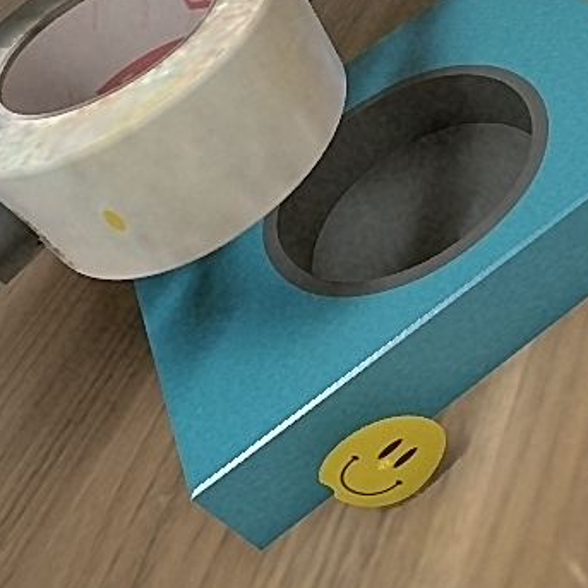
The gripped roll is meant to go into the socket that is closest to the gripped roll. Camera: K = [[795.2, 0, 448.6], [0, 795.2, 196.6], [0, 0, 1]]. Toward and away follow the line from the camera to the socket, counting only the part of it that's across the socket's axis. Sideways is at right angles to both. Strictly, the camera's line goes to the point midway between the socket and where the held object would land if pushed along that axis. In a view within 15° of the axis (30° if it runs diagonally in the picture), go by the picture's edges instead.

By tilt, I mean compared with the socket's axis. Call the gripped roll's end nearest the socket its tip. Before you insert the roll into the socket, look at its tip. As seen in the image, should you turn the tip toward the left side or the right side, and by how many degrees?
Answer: The right side, 2.4 degrees

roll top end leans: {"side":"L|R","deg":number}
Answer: {"side":"R","deg":2.4}

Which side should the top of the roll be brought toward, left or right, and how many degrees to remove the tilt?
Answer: Left, 2.4°

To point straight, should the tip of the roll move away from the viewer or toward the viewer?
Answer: toward

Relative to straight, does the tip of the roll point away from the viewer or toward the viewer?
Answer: away

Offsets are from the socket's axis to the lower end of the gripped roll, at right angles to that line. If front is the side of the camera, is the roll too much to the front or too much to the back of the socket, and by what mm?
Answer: Too much to the front, 7.4 mm.

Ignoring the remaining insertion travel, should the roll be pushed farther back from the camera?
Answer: Yes.

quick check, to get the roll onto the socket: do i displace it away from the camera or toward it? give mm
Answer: away from the camera, 7.4 mm

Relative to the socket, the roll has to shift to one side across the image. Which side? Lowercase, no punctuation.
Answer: right

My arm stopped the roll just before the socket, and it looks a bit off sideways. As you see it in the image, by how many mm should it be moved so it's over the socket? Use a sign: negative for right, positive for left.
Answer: -32.7 mm
